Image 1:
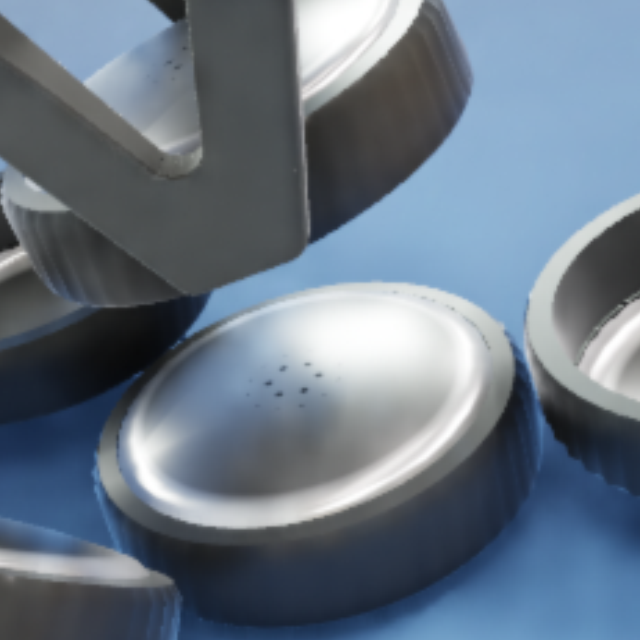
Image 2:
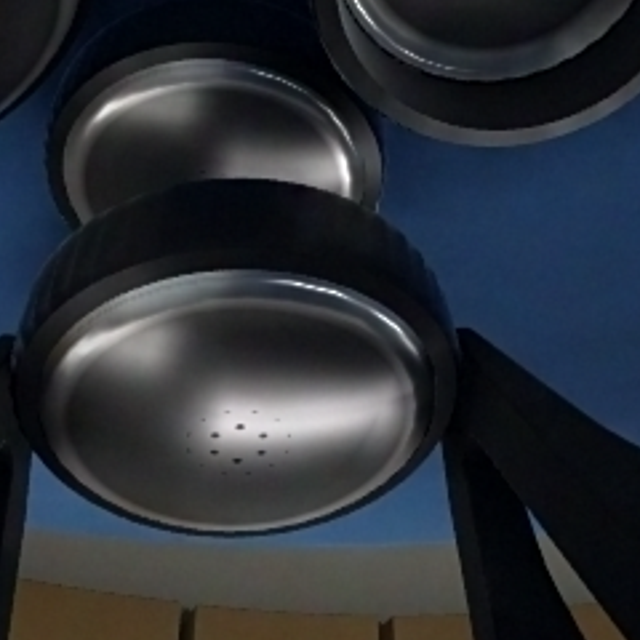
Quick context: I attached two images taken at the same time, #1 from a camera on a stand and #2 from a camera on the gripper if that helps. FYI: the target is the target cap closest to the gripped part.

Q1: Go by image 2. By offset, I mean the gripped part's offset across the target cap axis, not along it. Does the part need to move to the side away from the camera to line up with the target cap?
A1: No
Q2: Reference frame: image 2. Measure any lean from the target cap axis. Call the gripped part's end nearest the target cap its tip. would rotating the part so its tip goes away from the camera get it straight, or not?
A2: no
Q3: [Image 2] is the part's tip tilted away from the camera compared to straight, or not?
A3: yes
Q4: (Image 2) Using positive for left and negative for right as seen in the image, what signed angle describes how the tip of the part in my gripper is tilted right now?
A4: 2.9°
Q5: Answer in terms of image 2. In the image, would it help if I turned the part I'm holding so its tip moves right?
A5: Yes
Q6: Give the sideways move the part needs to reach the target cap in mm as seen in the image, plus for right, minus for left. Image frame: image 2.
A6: -4.7 mm
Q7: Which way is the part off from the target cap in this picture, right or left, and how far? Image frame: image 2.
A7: Right, 4.7 mm
